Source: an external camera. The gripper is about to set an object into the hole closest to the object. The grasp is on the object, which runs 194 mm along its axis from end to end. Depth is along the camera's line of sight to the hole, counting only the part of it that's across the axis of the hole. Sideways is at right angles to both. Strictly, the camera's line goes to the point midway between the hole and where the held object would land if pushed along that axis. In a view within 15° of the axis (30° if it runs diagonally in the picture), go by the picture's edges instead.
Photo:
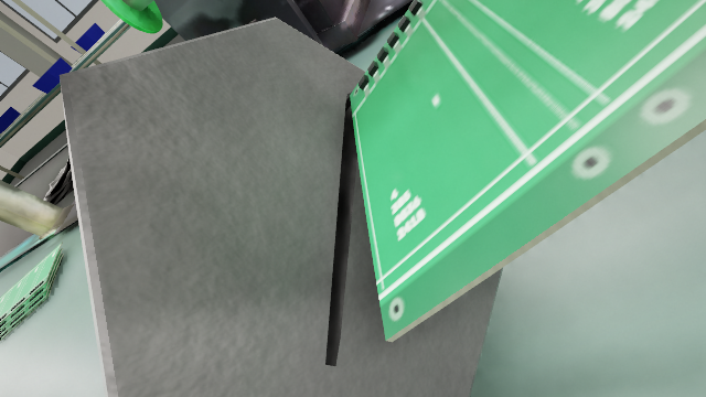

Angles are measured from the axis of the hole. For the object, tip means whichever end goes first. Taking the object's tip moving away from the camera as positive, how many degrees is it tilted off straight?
-13°
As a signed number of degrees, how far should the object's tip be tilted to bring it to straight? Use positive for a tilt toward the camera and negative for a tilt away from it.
-13°
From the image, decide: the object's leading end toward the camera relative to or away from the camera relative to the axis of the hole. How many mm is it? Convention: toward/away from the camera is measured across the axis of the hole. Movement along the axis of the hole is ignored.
Toward, 3 mm
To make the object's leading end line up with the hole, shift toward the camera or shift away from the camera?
Away
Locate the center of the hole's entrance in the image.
(348, 193)
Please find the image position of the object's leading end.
(362, 173)
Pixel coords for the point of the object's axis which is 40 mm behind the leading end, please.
(492, 15)
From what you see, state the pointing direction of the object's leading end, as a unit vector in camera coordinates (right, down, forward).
[-0.55, 0.64, 0.54]
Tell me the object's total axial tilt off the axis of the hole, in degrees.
15°
